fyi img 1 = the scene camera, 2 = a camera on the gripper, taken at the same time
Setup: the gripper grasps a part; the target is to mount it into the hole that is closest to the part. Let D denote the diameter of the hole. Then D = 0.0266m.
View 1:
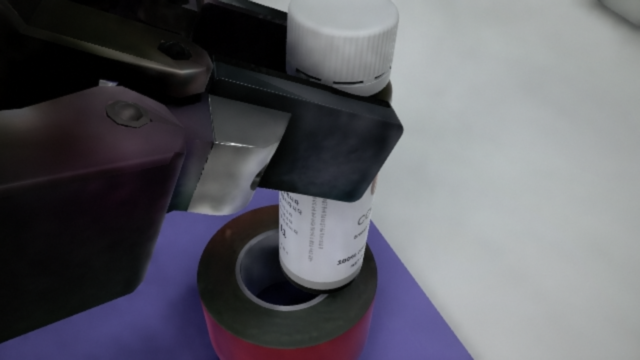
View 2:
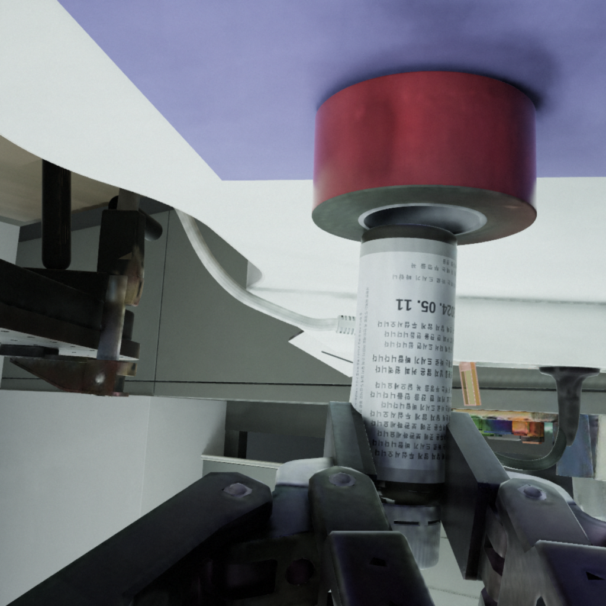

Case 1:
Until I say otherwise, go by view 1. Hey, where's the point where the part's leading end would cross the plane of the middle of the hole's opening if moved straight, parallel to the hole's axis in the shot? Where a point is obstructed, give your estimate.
(320, 263)
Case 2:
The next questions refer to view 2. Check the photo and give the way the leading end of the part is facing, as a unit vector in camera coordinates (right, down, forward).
[0.07, -0.99, 0.13]
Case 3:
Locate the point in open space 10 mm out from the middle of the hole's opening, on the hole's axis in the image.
(420, 263)
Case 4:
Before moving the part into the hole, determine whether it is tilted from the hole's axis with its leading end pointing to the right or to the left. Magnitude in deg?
1° right
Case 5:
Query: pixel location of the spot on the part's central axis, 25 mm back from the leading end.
(404, 333)
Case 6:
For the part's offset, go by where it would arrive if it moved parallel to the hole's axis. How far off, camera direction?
9 mm too far from the camera.
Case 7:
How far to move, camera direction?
9 mm toward the camera.
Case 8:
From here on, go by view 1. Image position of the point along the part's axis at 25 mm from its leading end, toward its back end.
(325, 202)
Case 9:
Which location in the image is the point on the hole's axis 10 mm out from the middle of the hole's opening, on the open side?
(287, 243)
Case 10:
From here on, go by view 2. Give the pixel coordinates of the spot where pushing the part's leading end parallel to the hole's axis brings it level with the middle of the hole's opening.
(409, 232)
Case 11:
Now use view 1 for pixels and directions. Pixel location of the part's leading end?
(320, 262)
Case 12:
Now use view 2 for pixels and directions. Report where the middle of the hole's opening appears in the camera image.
(421, 222)
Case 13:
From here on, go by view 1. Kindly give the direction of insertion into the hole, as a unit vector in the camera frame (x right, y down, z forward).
[-0.04, 0.73, 0.68]
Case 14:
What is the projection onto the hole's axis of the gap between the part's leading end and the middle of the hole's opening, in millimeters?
1
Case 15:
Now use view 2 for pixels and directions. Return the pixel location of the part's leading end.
(409, 234)
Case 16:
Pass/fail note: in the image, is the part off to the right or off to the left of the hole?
Off to the left
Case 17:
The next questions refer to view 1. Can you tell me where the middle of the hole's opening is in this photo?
(287, 265)
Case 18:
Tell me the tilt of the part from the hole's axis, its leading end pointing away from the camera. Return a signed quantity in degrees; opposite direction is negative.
1
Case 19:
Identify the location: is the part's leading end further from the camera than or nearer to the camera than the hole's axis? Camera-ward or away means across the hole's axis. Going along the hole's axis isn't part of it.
further
